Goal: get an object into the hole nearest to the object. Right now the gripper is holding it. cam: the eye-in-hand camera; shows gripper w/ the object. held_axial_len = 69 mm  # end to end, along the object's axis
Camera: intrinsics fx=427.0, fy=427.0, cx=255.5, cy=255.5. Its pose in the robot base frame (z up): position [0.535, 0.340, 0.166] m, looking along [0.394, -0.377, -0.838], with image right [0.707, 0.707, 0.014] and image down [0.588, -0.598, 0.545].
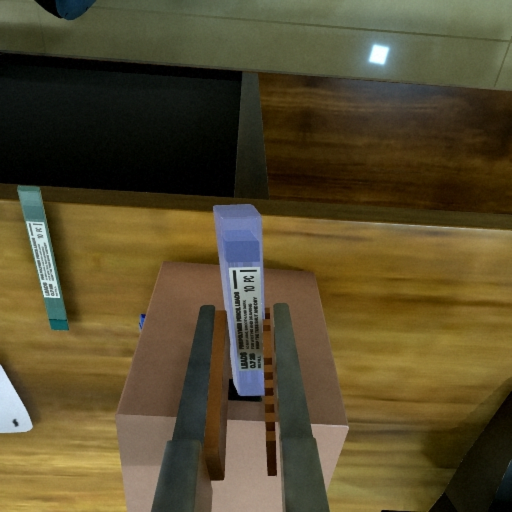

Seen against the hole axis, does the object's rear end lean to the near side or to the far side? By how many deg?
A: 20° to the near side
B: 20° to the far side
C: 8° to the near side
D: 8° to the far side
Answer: C
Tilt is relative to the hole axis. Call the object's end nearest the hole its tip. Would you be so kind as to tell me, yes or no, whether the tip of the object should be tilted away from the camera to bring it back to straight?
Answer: No
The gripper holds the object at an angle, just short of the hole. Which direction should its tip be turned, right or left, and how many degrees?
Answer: Left, 7 degrees
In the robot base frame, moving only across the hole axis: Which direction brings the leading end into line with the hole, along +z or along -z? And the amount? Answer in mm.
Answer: -z, 3 mm
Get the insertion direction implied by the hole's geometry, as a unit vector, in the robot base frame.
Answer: [0.63, -0.77, 0.00]
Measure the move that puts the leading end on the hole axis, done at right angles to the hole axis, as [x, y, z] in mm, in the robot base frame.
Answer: [-2.3, -1.9, -2.8]
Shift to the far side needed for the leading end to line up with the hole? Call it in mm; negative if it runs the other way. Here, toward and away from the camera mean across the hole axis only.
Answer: 3
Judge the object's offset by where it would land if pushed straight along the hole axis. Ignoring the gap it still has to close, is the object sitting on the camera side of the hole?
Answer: Yes
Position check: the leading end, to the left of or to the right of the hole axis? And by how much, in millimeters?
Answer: right, 3 mm
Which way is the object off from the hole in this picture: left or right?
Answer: right
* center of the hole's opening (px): (239, 389)
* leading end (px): (250, 388)
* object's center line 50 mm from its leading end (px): (241, 273)
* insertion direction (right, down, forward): [-0.10, 0.84, 0.54]
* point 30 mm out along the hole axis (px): (247, 321)
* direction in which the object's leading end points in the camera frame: [0.03, 0.76, 0.65]
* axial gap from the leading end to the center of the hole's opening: 4 mm
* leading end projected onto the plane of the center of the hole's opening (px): (248, 397)
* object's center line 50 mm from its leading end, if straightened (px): (268, 258)
